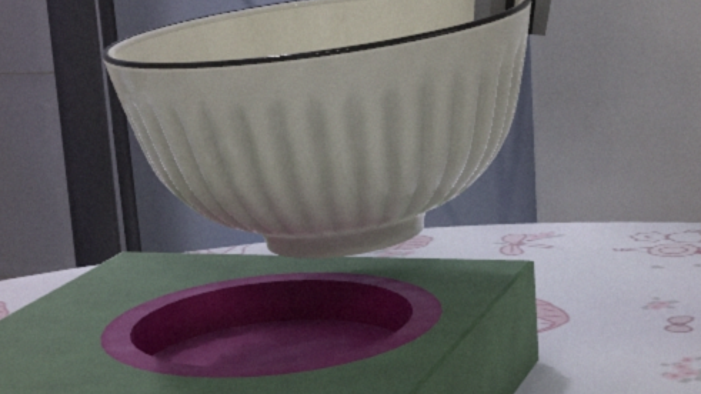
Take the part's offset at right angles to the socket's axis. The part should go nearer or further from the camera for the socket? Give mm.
Nearer, 23.6 mm.
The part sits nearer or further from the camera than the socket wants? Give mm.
Further, 23.6 mm.
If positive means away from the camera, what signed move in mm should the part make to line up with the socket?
-23.6 mm
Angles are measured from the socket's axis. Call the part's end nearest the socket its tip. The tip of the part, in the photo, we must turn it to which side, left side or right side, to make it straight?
left
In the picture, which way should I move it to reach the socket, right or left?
left
